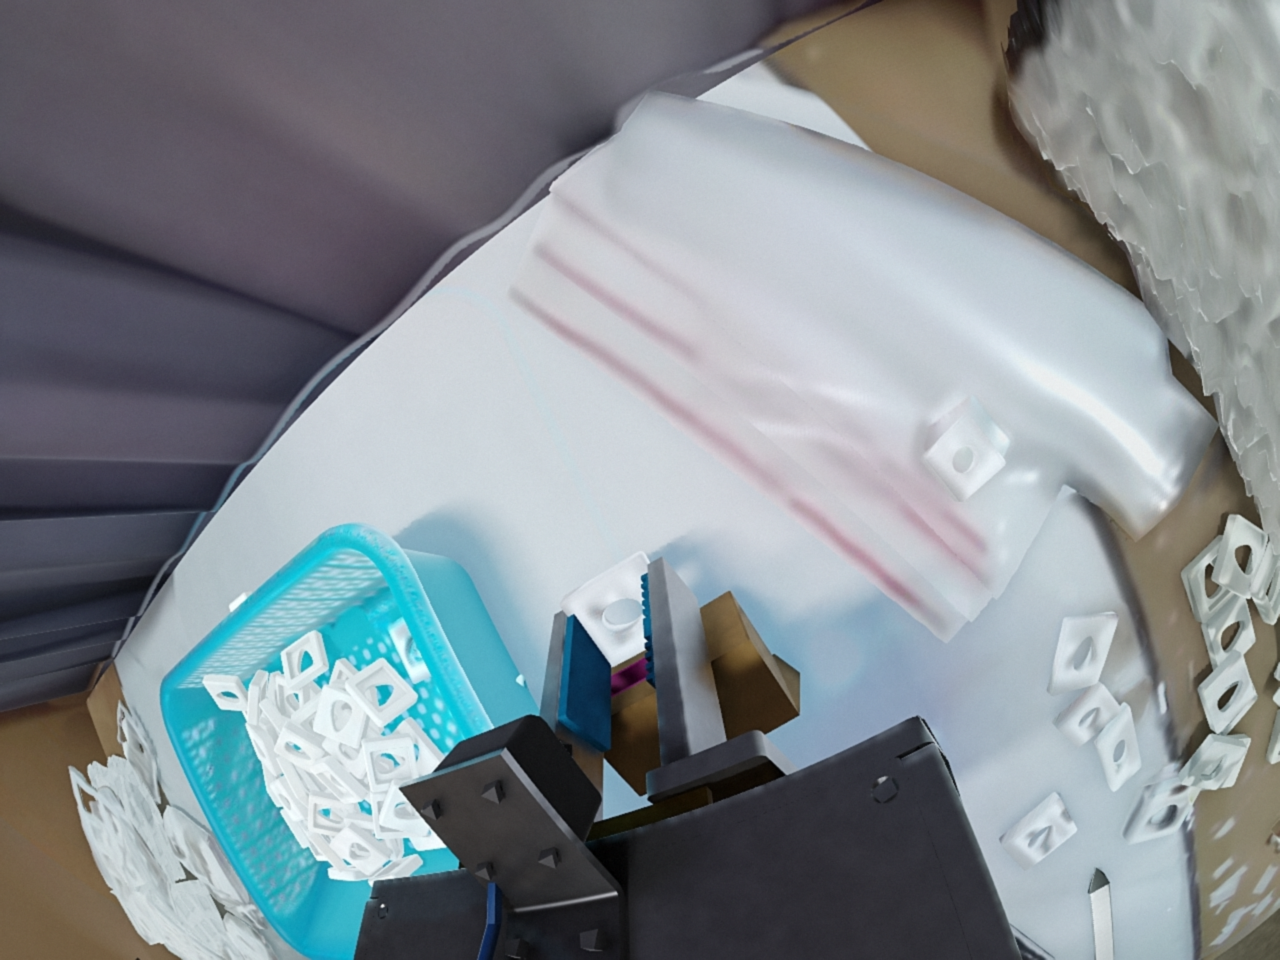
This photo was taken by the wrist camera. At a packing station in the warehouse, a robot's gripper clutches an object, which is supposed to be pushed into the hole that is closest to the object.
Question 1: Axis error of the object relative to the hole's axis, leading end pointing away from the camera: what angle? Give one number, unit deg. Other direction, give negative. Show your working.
If it were straight, the object would be seen about 66° from end-on
It's seen about 70° from end-on
Its back end leans 70 - 66 = 4° away from the camera, so its leading end points toward the camera
Answer: -4
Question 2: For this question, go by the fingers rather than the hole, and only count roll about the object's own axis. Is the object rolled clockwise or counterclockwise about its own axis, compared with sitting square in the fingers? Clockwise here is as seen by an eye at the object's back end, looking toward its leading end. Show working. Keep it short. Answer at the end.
Across its leading end, its midline runs from (611, 664) to (684, 625)
Square in the fingers, that would run from (611, 662) to (684, 627)
So it's rolled about 5° counterclockwise
Answer: counterclockwise
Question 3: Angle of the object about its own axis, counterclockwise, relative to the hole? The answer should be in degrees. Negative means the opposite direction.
-3
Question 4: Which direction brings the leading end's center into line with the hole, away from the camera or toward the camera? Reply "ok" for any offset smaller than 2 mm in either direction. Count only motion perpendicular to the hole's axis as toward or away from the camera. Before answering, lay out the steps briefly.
Leading end at (647, 645), hole at (647, 666)
Gap along the axis ≈ 6.3 mm
Pushed straight in, it lands at (657, 658)
Its miss has a component of 0.6 px away from the camera
Scale that way ≈ 1.24 px/mm
Offset = 0.6 / 1.24 = 0.5 mm
Answer: ok
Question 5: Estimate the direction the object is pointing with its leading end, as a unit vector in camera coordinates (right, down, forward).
[0.54, 0.84, 0.10]
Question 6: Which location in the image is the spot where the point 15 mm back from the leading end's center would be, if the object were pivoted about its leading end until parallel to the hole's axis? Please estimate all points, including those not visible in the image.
(622, 612)
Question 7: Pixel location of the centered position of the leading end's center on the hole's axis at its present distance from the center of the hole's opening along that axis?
(637, 653)
